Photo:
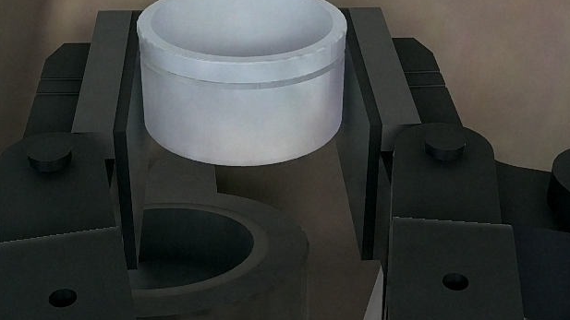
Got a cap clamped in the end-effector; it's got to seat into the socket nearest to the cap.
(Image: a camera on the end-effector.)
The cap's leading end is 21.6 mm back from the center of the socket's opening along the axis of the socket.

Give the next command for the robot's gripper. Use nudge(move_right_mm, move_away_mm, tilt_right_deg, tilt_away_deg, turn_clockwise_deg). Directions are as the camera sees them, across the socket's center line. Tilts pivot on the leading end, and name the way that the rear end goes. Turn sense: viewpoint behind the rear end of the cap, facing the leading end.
nudge(-14.4, 3.4, 0, 10, 0)
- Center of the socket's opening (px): (156, 245)
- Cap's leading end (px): (243, 120)
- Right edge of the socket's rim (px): (254, 240)
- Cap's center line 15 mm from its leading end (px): (242, 30)
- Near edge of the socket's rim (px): (153, 289)
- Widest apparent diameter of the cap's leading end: 197 px
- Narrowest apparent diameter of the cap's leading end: 91 px
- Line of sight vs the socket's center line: 66 degrees
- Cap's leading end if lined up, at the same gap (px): (149, 117)
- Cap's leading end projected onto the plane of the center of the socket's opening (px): (246, 249)
